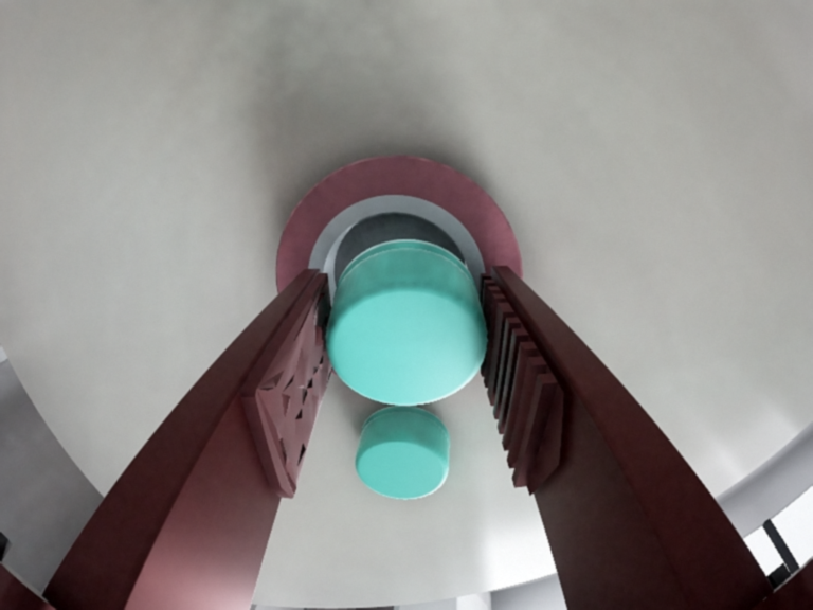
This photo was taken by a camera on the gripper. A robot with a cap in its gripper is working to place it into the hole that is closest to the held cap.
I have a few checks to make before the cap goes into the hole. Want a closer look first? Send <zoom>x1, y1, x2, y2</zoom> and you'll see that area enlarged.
<zoom>280, 140, 590, 450</zoom>
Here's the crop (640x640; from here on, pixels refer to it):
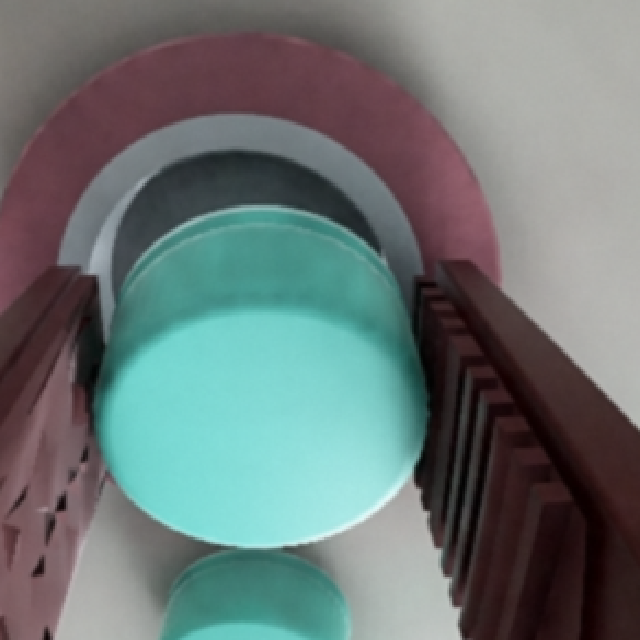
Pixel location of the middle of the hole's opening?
(235, 304)
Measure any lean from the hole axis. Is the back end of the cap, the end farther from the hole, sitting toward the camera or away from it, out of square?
Away from it
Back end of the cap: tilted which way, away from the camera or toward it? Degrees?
Away from the camera, 11°
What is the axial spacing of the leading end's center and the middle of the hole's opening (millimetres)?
4.5 mm
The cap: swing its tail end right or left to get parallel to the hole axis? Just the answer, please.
left
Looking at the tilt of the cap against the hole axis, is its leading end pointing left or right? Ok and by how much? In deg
left, 9°
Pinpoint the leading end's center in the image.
(260, 342)
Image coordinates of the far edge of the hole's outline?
(196, 433)
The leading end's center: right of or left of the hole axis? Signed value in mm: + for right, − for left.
4.0
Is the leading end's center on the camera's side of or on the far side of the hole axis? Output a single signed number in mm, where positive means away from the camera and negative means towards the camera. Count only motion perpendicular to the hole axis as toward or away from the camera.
2.0
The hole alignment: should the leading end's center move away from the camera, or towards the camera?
towards
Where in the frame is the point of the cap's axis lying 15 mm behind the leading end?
(261, 428)
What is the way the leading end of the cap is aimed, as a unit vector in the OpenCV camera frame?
[-0.01, -0.55, 0.84]
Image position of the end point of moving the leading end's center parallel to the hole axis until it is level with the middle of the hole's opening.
(263, 329)
